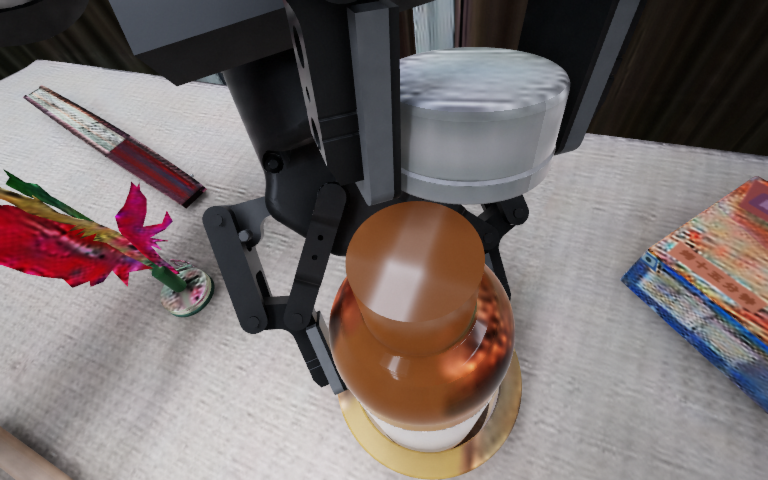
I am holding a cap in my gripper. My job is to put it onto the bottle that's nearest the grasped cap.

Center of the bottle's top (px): [413, 255]
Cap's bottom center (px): [460, 155]
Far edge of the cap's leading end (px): [454, 119]
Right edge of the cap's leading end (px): [548, 154]
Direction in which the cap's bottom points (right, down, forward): [0.06, 0.74, 0.67]
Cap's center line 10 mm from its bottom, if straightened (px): [461, 121]
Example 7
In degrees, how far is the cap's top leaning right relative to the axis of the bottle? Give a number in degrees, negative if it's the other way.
+3
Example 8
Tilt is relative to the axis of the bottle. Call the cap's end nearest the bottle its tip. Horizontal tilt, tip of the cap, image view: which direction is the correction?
Right
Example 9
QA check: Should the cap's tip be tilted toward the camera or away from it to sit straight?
The tip should be tilted 15° away from the camera.
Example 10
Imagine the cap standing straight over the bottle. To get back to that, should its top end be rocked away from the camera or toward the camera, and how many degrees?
Toward the camera, 15 degrees.
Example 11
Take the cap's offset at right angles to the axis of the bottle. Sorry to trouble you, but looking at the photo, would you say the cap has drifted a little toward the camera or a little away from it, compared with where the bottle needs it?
away
